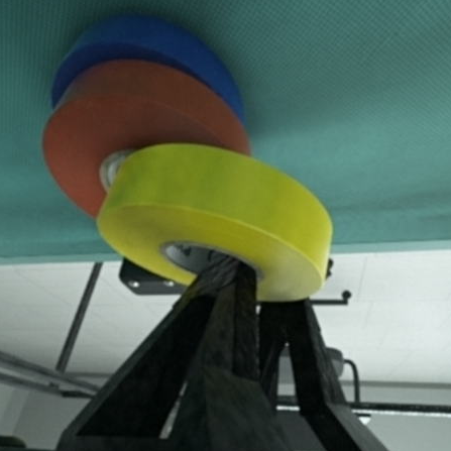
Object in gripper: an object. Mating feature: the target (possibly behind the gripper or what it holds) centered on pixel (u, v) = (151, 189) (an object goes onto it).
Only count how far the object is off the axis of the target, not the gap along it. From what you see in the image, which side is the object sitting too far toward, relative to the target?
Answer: The right
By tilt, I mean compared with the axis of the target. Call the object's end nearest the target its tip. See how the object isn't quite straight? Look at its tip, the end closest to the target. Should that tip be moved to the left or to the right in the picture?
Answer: Left
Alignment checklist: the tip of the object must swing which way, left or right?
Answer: left
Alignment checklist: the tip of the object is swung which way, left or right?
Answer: right
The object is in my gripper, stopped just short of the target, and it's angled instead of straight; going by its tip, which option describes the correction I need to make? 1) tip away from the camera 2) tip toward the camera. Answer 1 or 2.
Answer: 1
